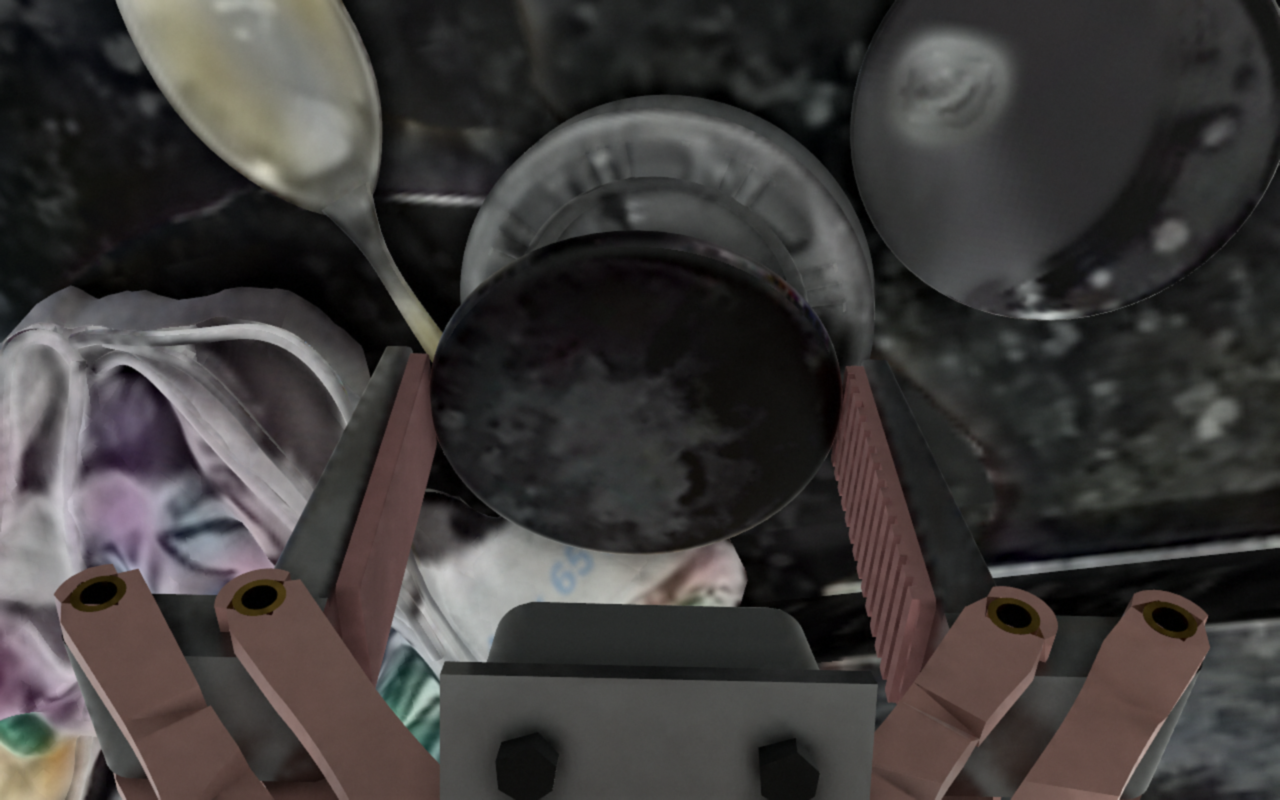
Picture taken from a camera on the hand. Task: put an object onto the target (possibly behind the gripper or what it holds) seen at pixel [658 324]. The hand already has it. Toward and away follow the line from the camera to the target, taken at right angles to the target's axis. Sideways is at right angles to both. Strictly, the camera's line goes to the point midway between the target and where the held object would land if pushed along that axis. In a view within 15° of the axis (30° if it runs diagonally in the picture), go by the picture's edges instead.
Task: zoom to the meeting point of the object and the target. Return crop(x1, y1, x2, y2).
crop(340, 0, 1110, 770)
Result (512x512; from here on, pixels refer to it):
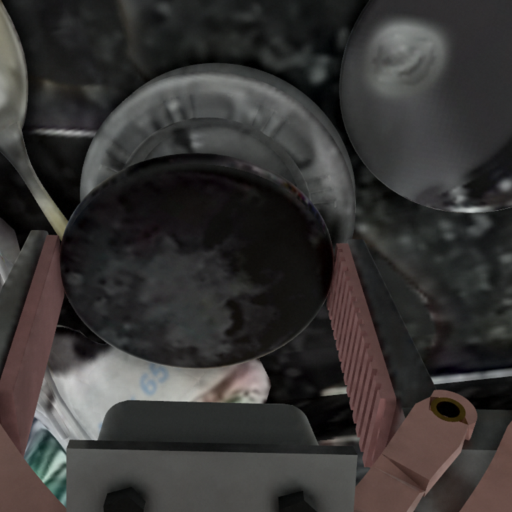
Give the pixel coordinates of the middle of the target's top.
[211, 215]
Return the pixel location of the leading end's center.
[196, 267]
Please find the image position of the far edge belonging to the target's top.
[168, 314]
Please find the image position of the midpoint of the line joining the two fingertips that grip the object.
[196, 252]
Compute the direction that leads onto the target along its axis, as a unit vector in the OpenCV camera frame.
[0.19, -0.44, 0.88]
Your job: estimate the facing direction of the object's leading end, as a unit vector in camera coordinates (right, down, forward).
[0.01, -0.65, 0.76]
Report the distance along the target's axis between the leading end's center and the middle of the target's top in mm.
18.1 mm
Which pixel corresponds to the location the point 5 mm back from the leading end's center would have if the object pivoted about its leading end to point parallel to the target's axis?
[192, 276]
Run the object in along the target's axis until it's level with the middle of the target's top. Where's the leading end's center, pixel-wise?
[209, 239]
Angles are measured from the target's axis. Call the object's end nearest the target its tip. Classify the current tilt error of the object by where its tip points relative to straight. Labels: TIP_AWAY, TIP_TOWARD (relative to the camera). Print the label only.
TIP_TOWARD
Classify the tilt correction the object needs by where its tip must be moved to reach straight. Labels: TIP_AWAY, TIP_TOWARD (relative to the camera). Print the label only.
TIP_AWAY
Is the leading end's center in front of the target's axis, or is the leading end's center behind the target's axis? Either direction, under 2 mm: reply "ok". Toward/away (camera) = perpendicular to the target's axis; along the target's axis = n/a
Behind
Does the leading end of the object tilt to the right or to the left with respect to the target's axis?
Left
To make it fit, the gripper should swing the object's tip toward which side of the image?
Right
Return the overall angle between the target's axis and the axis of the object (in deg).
17.3
